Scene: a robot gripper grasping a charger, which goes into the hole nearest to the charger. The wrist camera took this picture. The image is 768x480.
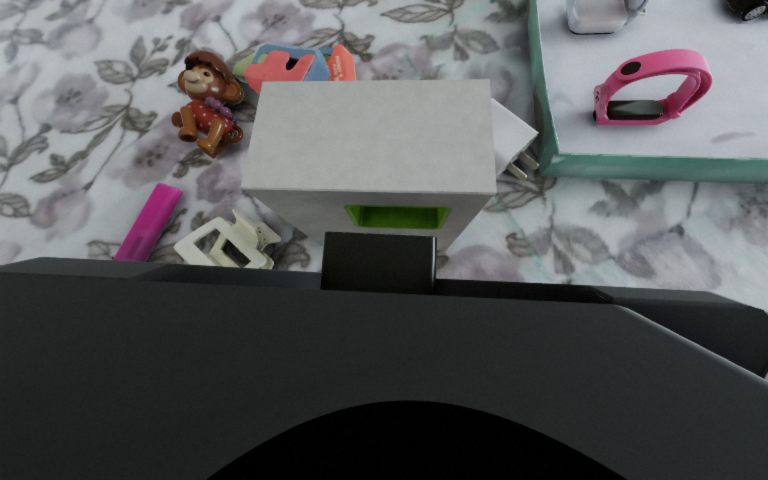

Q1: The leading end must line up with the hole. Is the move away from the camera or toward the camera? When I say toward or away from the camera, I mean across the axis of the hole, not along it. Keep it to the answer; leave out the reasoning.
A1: away

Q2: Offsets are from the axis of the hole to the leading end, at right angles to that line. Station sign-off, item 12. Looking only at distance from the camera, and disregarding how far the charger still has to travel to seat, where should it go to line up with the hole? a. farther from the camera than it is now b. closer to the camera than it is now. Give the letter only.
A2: a

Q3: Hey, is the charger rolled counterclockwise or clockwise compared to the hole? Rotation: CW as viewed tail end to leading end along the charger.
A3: clockwise

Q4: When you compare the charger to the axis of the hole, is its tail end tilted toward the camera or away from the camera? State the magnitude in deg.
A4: away, 5.8 deg

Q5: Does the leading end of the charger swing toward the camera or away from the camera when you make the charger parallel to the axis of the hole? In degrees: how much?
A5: away, 5.8 deg

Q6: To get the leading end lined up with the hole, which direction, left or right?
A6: right

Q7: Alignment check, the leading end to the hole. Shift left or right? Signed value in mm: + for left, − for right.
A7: -6.7

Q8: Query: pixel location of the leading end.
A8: [381, 238]

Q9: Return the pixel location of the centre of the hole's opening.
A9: [397, 218]

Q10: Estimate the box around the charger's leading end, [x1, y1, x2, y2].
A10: [322, 230, 438, 245]

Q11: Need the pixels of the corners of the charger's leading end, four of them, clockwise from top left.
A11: [322, 230], [438, 235], [425, 245], [337, 241]

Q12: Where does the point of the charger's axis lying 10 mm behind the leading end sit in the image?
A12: [379, 263]

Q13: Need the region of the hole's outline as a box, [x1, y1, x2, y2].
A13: [348, 206, 446, 228]

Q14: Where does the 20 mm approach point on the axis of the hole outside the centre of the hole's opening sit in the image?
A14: [395, 259]

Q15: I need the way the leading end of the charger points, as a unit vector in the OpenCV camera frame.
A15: [0.05, -0.99, 0.14]

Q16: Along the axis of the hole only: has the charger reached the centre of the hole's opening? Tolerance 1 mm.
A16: no

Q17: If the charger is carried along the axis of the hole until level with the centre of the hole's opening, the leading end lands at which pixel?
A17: [383, 204]

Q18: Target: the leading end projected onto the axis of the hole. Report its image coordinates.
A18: [396, 248]

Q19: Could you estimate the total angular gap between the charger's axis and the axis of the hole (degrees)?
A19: 5.8 deg
